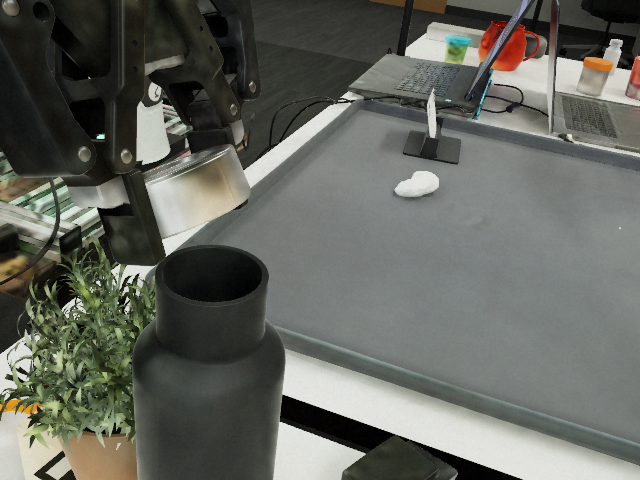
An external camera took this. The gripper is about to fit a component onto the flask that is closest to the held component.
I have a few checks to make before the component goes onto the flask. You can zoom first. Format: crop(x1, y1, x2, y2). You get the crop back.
crop(90, 110, 340, 360)
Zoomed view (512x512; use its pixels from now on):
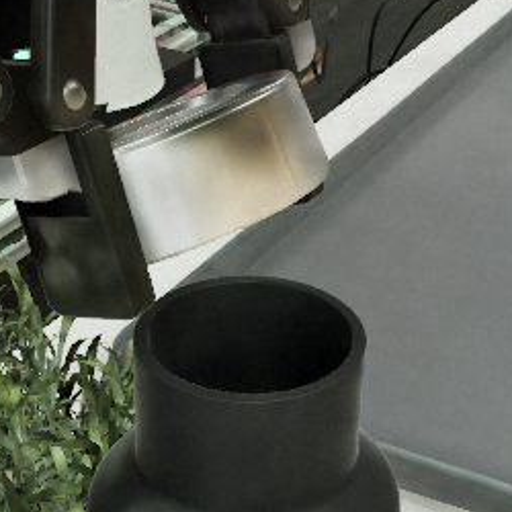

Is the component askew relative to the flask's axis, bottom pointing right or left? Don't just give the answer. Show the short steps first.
Bottom at (204, 219)
20 mm back along its center line: (165, 130)
If it were straight, that would be at (205, 131)
The difference has a component of 40.4 px left
At about 5.05 px/mm, that's 40.4 / 5.05 = 8.0 mm
Its back end leans asin(8.0 / 20) = 24° that way, so its bottom points right
=> Right

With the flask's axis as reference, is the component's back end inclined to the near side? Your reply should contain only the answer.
No

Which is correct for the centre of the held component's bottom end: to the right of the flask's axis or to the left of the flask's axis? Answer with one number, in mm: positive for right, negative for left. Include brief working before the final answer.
Bottom at (204, 219), flask at (251, 333)
Gap along the axis ≈ 22.9 mm
Pushed straight on, it lands at (203, 312)
Its miss has a component of 48.1 px left
Scale that way ≈ 4.72 px/mm
Offset = 48.1 / 4.72 = 10.2 mm
=> -10.2

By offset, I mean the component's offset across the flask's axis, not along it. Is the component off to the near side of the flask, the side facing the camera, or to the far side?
far

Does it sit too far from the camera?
Yes.
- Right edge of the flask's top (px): (367, 334)
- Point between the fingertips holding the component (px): (204, 267)
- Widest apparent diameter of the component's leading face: 278 px
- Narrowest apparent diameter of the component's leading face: 46 px
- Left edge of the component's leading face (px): (74, 270)
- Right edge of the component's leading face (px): (332, 169)
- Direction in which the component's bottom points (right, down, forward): [0.34, 0.90, 0.27]
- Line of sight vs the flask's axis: 57°
